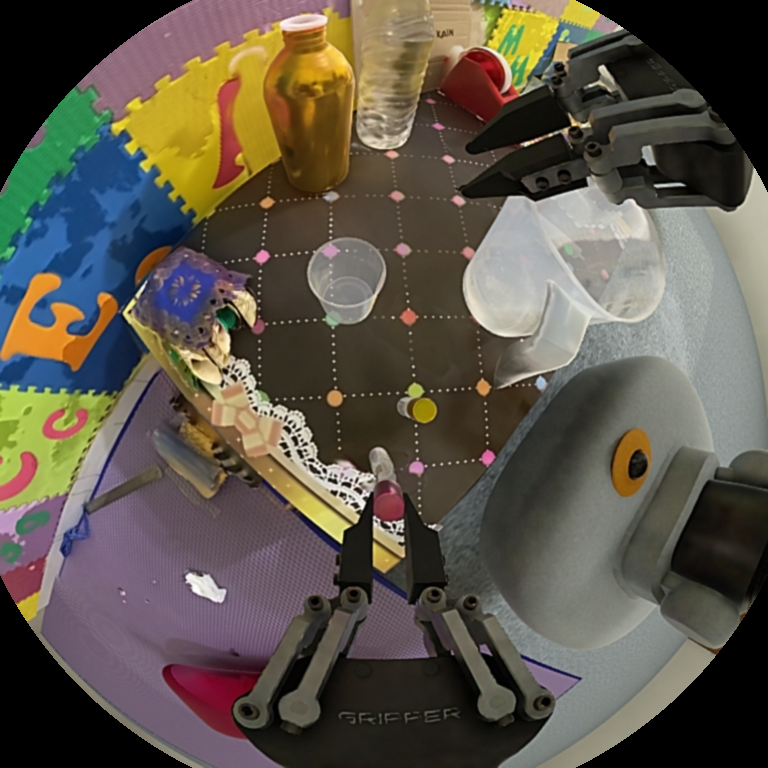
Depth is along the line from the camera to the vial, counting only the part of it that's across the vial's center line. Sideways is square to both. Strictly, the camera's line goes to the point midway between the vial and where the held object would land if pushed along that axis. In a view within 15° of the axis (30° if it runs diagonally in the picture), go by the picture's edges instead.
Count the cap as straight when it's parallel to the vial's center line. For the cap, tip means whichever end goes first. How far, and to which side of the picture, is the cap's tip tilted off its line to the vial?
4° to the right
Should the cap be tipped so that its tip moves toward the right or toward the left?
Its tip should move toward the left.
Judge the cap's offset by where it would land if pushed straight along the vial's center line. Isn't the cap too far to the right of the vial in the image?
No
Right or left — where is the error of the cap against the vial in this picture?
Left
